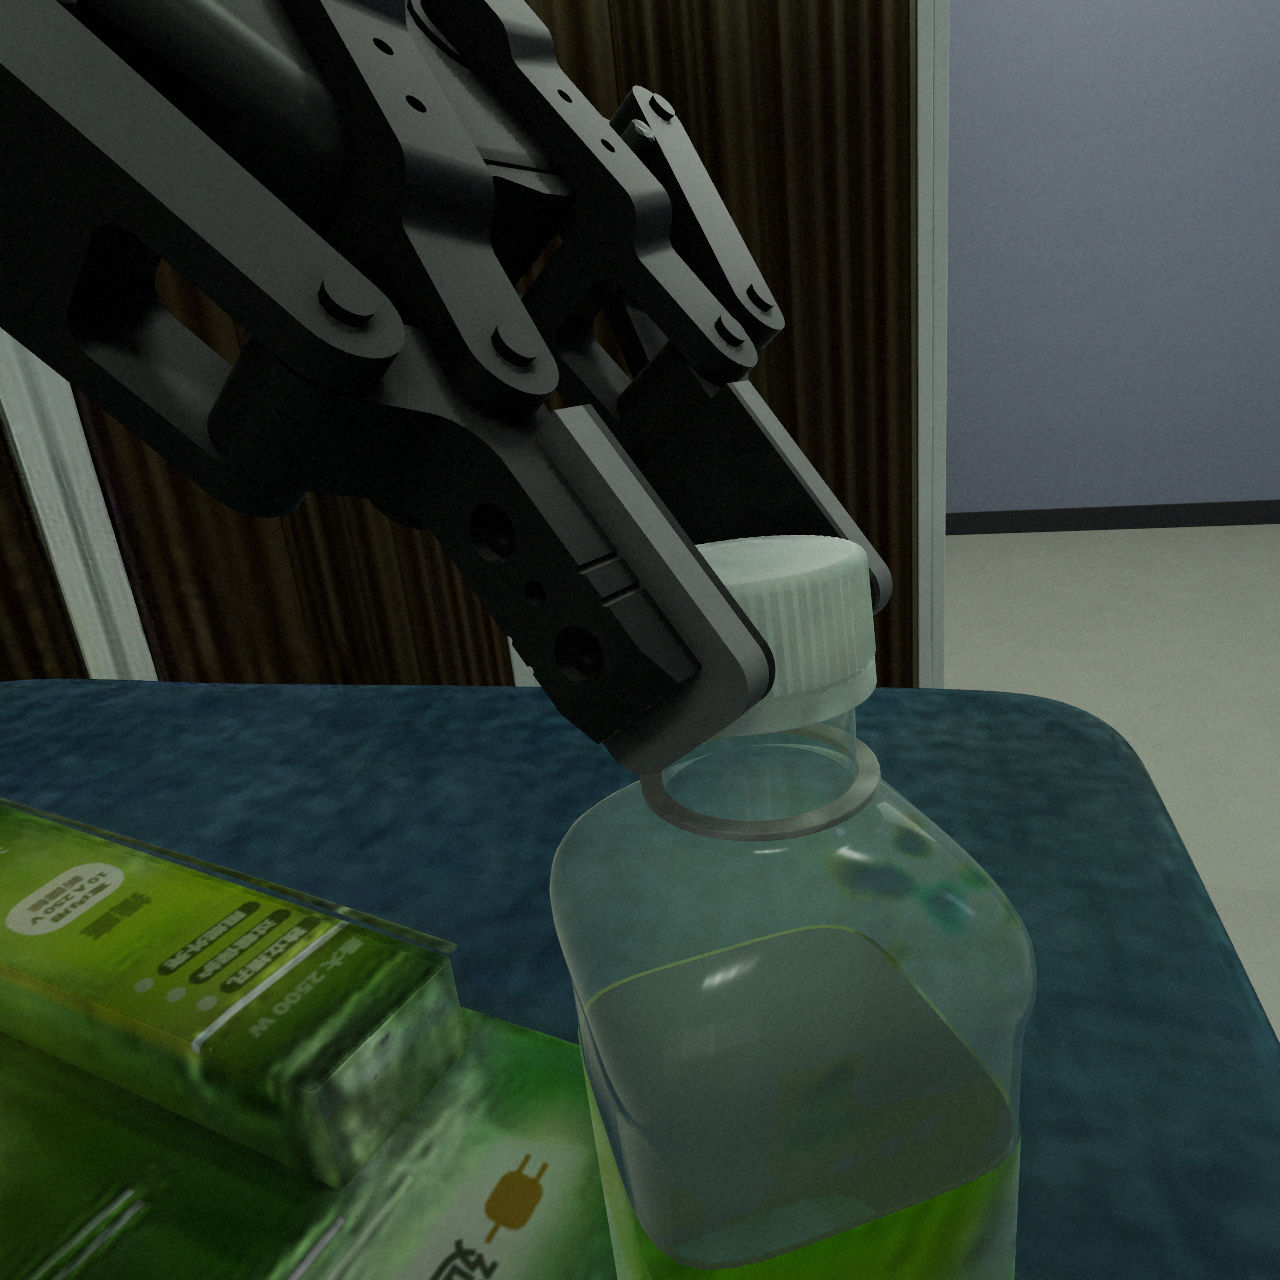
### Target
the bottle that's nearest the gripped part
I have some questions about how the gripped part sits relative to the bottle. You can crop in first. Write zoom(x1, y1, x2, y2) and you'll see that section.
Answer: zoom(540, 560, 940, 960)
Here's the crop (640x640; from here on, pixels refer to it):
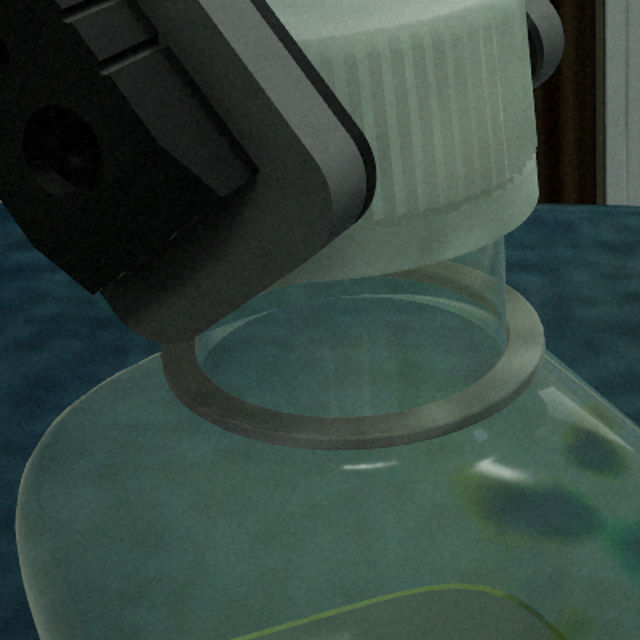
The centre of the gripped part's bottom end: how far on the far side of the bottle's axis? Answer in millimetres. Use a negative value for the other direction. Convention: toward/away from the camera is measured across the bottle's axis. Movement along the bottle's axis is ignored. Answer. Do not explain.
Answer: 0.0
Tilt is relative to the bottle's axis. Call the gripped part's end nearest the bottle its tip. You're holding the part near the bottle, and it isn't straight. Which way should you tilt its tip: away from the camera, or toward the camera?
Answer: away
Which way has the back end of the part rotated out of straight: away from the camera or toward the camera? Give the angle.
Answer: Away from the camera, 4.8°
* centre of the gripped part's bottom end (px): (337, 208)
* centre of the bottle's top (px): (348, 332)
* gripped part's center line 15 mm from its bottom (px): (317, 29)
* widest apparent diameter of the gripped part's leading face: 394 px
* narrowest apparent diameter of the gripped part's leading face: 130 px
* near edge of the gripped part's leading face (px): (341, 281)
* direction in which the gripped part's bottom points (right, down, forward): [0.14, 0.96, 0.26]
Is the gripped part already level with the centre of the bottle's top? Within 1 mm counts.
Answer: no
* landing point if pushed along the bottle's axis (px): (346, 333)
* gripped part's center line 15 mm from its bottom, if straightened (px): (325, 32)
